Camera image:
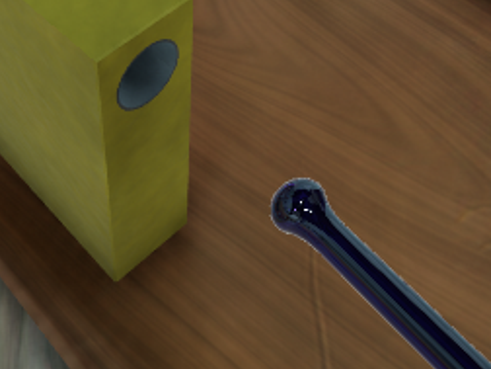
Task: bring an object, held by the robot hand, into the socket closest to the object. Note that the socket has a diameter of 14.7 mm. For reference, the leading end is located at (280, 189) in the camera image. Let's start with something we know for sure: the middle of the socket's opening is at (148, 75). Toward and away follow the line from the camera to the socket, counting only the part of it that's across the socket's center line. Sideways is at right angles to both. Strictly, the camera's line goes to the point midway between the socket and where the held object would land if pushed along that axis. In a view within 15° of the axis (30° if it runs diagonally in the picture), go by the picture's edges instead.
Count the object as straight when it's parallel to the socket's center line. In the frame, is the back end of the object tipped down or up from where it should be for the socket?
down
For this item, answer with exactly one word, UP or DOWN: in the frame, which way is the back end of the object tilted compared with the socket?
DOWN
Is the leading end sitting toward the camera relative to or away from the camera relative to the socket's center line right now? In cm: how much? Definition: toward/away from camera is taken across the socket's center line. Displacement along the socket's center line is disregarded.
Away, 0.85 cm
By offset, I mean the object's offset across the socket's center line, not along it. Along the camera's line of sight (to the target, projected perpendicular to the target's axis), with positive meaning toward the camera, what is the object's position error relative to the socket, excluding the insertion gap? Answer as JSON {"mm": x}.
{"mm": -8.5}
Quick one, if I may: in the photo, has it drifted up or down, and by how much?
Down, 0.7 mm
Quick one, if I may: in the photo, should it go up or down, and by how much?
Up, 0.7 mm
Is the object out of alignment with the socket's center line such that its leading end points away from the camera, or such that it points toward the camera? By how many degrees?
Away, 0.8°
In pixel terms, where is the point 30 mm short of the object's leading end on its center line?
(438, 342)
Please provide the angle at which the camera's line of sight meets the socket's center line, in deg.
61.8°
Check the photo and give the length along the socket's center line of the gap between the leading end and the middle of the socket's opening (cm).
2.83 cm
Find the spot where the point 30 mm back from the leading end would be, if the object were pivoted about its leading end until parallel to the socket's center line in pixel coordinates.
(451, 328)
